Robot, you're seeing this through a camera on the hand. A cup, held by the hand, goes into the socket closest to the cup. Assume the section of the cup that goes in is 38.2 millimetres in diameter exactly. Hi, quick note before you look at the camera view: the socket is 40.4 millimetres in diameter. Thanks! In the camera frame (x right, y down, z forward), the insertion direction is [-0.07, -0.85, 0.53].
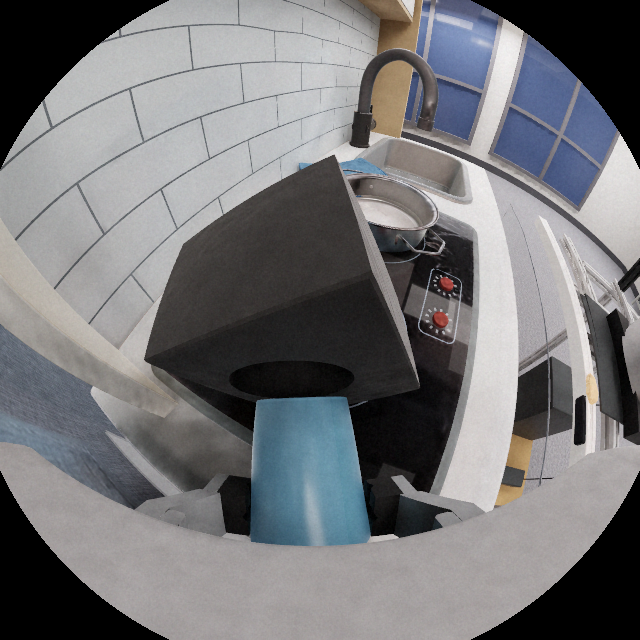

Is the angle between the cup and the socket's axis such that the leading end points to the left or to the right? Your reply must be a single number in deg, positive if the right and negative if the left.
0
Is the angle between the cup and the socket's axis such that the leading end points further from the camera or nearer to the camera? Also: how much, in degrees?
nearer, 10°
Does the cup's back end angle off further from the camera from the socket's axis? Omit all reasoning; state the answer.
yes
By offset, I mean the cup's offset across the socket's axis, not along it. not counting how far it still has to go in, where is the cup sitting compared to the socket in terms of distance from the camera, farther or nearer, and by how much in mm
farther, 9 mm
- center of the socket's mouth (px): (291, 384)
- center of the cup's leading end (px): (301, 400)
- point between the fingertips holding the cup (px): (309, 494)
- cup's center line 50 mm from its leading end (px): (310, 530)
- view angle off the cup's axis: 87°
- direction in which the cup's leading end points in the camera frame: [-0.06, -0.93, 0.37]
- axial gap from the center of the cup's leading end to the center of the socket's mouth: 3 mm
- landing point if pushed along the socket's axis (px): (301, 391)
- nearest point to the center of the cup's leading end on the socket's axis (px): (291, 394)
